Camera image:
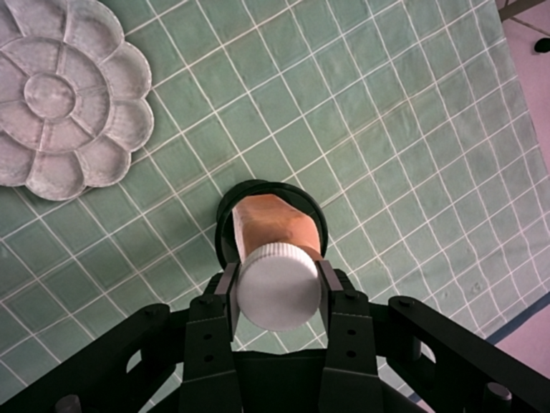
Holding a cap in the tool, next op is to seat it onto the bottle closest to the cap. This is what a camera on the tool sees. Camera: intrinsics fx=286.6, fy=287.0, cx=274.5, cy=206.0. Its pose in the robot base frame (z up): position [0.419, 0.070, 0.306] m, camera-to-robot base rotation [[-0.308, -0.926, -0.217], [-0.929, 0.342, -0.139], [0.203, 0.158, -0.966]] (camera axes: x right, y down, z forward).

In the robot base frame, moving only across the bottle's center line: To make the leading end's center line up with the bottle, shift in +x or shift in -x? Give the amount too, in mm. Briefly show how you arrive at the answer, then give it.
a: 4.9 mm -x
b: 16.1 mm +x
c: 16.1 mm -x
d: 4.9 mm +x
Move right ≈ 11.9 mm, along [-0.31, -0.95, 0.00]
Move down in the image ≈ 1.3 mm, along [-0.95, 0.31, 0.00]
x: 11.9 × -0.31 + 1.3 × -0.95 = -4.9 mm
Final answer: a

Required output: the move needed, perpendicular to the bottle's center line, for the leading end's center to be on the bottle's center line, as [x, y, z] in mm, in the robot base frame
[-4.9, -10.9, 0.0]

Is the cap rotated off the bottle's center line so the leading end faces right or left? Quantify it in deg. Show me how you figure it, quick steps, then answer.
Leading end at [278, 279]
10 mm back along its center line: [278, 289]
If it were straight, that would be at [282, 288]
The difference has a component of 4.1 px left
At about 2.01 px/mm, that's 4.1 / 2.01 = 2.0 mm
Its tail end leans asin(2.0 / 10) = 12° that way, so its leading end points right
Final answer: right, 12°

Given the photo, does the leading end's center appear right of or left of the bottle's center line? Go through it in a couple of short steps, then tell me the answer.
Leading end at [278, 279], bottle at [297, 275]
Gap along the axis ≈ 6.0 mm
Pushed straight on, it lands at [276, 275]
Its miss has a component of 21.2 px left
Scale that way ≈ 1.78 px/mm
Offset = 21.2 / 1.78 = 11.9 mm
Final answer: left

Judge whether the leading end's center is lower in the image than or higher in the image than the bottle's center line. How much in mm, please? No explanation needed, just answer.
higher, 1.3 mm

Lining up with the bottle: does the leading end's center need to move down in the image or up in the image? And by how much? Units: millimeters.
down, 1.3 mm

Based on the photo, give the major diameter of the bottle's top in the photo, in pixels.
64 px

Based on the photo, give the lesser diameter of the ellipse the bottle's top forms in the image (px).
57 px

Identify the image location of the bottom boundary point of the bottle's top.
[296, 305]

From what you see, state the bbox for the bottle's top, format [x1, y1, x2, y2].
[266, 245, 326, 304]

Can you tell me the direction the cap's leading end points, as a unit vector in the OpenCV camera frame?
[0.00, -0.20, 0.98]
